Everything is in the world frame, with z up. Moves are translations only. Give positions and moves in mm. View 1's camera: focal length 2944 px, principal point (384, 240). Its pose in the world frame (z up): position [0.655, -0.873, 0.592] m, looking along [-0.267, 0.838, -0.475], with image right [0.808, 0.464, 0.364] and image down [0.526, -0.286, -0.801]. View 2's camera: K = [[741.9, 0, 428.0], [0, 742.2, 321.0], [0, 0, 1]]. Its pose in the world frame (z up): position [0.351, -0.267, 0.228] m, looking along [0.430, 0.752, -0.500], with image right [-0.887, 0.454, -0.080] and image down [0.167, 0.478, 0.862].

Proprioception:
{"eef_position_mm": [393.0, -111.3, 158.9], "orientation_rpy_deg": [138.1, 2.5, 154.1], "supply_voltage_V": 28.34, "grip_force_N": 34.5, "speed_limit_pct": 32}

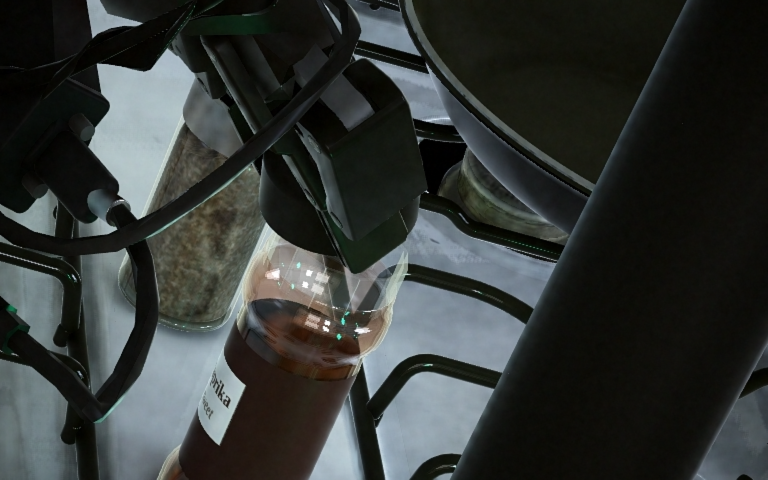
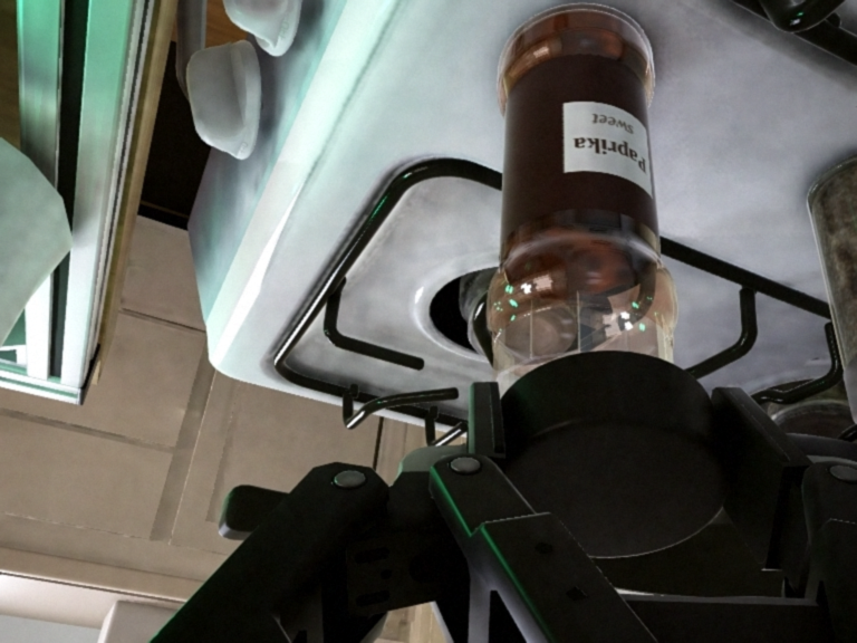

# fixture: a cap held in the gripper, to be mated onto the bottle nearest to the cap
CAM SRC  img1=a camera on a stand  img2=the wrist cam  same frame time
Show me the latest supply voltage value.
28.34 V

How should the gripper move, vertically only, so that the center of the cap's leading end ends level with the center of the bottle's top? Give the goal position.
[393.0, -111.3, 147.6]
